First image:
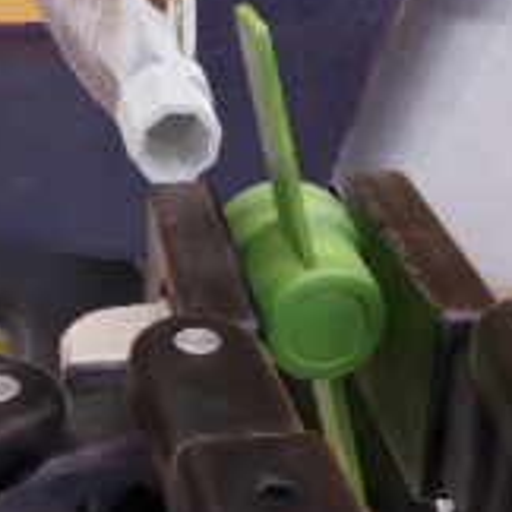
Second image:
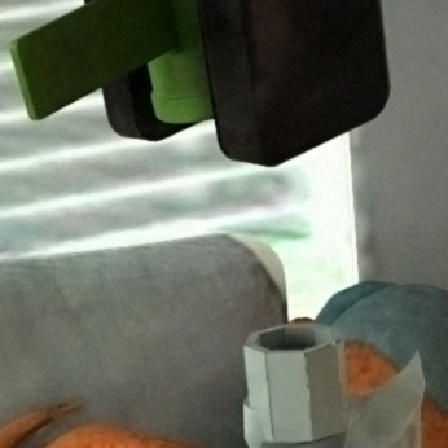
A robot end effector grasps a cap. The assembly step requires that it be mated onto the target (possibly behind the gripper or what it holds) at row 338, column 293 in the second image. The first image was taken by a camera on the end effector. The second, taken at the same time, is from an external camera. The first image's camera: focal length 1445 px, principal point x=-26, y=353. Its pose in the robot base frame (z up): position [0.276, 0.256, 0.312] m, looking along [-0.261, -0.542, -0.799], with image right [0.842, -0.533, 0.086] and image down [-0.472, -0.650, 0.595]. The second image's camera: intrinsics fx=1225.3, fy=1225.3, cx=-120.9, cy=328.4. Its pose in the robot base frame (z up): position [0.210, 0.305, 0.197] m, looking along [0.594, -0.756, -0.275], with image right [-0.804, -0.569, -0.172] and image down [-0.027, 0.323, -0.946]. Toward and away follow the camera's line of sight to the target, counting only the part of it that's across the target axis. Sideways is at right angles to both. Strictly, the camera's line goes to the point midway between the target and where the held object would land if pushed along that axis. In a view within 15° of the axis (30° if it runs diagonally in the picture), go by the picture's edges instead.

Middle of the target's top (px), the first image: x=176, y=144
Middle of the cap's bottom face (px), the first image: x=275, y=252
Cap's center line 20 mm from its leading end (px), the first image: x=328, y=329
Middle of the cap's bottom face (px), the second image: x=228, y=98
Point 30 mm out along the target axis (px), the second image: x=273, y=108
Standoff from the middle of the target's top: 31.5 mm
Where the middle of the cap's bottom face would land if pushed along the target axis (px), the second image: x=250, y=335
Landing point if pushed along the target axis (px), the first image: x=215, y=125
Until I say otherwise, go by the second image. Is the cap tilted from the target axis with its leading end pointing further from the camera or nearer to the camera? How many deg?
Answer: Further, 5.5°
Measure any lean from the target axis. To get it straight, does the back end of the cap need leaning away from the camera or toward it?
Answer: Away from the camera
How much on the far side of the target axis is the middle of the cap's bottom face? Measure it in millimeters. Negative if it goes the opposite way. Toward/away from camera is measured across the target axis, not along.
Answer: +2.4
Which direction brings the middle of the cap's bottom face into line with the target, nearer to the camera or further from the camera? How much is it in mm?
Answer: Nearer, 2.4 mm
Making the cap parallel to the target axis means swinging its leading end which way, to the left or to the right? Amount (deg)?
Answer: Left, 7.5°
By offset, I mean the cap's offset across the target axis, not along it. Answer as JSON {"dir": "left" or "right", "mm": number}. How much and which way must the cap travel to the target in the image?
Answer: {"dir": "right", "mm": 5.3}
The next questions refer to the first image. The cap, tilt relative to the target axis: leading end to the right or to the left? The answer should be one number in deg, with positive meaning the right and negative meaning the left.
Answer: -4.3
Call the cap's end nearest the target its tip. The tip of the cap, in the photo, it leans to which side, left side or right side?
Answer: left
